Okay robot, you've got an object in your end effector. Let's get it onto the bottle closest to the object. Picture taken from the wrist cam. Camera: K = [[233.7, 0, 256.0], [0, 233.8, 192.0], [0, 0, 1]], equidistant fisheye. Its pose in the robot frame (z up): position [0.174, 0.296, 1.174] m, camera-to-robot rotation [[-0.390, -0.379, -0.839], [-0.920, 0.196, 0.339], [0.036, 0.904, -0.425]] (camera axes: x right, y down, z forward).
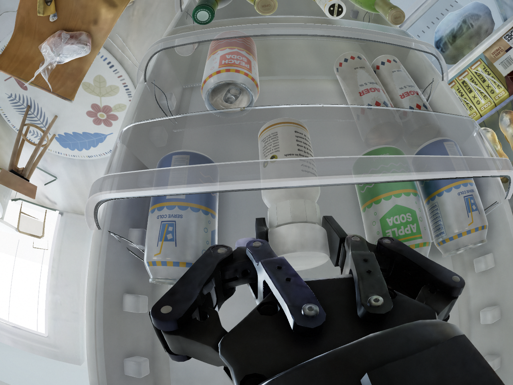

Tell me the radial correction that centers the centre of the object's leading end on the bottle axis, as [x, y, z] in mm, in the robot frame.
[-0.7, -0.2, 0.0]

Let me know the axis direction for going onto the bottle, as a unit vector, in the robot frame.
[0.00, 0.00, -1.00]

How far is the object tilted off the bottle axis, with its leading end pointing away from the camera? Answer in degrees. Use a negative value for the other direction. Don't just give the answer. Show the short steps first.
If it were straight, the object would be seen about 76° from end-on
It's seen about 67° from end-on
Its back end leans 76 - 67 = 9° closer to the camera, so its leading end points farther from the camera
Answer: 9

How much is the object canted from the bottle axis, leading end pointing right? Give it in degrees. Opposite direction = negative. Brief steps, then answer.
Leading end at (295, 237)
10 mm back along its center line: (296, 250)
If it were straight, that would be at (296, 251)
The difference has a component of 0.2 px right
At about 1.46 px/mm, that's 0.2 / 1.46 = 0.1 mm
Its back end leans asin(0.1 / 10) = 1° that way, so its leading end points left
Answer: -1
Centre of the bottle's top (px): (295, 229)
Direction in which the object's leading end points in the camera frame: [-0.02, -0.82, 0.57]
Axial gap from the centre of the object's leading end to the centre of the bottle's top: 5.7 mm
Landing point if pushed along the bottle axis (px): (294, 229)
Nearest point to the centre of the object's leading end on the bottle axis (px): (295, 237)
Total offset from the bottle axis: 0.7 mm
